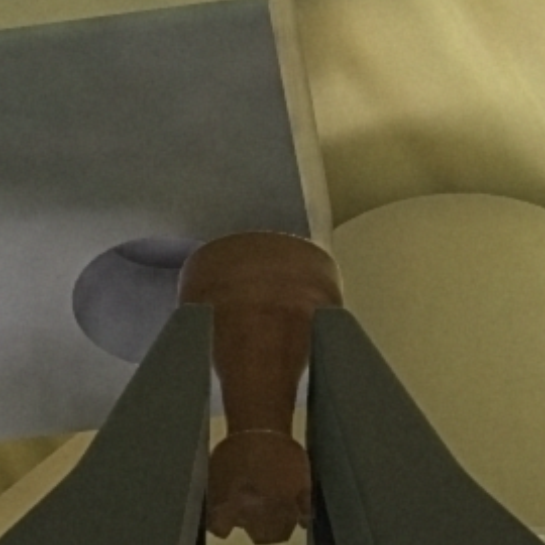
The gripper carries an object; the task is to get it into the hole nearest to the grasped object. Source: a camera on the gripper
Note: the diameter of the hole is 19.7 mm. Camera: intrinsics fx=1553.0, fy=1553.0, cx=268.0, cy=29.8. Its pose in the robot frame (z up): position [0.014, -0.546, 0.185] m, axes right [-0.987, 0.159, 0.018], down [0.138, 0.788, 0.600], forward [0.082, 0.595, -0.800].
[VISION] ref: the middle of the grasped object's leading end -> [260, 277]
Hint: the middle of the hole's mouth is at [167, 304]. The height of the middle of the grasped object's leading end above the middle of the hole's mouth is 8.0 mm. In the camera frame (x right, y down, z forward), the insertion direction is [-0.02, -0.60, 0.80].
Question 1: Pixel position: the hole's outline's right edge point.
[262, 305]
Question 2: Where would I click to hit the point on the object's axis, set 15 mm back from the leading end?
[259, 418]
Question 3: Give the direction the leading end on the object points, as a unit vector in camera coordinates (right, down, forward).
[0.00, -0.72, 0.69]
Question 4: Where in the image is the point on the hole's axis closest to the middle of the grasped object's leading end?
[164, 363]
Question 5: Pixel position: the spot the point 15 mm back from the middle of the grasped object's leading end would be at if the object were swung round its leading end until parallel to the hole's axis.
[262, 402]
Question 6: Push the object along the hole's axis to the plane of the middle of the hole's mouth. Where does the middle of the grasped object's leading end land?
[259, 219]
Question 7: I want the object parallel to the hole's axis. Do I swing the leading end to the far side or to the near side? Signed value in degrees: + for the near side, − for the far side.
-9
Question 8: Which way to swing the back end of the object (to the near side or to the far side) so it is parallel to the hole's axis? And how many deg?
9 degrees to the near side
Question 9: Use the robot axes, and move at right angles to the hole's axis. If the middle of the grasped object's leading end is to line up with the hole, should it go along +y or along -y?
+y
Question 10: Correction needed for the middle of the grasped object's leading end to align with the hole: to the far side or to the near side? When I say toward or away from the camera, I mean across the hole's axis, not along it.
far side
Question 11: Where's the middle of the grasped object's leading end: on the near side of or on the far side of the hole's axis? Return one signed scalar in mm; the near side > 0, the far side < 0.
+12.3
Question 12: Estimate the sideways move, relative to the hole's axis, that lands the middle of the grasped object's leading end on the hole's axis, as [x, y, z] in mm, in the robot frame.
[11.4, 10.3, 0.0]
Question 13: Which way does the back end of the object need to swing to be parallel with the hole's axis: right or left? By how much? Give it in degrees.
1 degree right
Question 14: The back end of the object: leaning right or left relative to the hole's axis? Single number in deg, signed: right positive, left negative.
-1
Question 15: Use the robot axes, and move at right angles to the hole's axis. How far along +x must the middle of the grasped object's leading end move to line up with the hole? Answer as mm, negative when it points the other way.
+11.4
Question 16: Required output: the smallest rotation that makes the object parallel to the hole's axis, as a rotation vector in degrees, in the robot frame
[9, -3, 0]
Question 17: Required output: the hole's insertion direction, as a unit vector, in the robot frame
[0.00, 0.00, -1.00]
